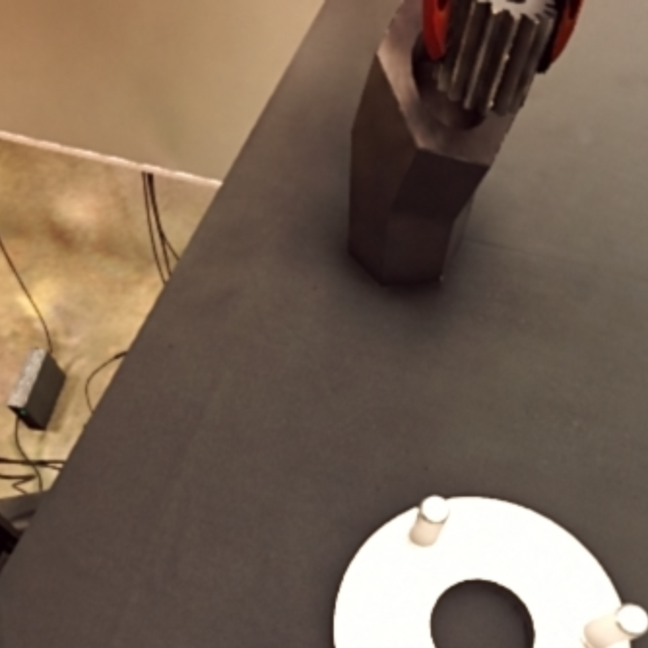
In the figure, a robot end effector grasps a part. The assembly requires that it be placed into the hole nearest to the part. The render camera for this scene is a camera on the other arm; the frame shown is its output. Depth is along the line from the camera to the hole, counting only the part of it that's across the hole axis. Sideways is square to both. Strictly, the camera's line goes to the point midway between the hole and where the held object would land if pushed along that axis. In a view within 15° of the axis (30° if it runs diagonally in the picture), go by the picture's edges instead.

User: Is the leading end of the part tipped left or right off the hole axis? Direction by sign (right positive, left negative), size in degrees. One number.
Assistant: 16
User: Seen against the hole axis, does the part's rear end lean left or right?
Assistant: left
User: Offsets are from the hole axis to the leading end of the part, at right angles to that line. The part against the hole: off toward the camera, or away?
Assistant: toward the camera
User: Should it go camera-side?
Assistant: No.
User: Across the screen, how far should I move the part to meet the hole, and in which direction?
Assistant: 12.0 mm to the left
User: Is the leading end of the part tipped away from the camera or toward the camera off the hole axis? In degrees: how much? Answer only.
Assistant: 19° toward
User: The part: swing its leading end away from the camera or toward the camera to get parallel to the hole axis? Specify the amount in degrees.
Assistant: 19° away
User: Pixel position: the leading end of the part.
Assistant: [478, 89]
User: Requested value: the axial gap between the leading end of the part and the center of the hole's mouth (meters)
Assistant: 0.0118
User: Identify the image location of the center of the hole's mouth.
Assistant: [453, 77]
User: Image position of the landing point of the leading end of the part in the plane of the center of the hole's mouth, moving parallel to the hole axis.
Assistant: [463, 117]
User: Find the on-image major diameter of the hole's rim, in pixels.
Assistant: 112
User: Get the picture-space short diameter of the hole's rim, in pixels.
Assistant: 76
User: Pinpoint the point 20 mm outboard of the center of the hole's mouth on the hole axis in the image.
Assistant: [479, 22]
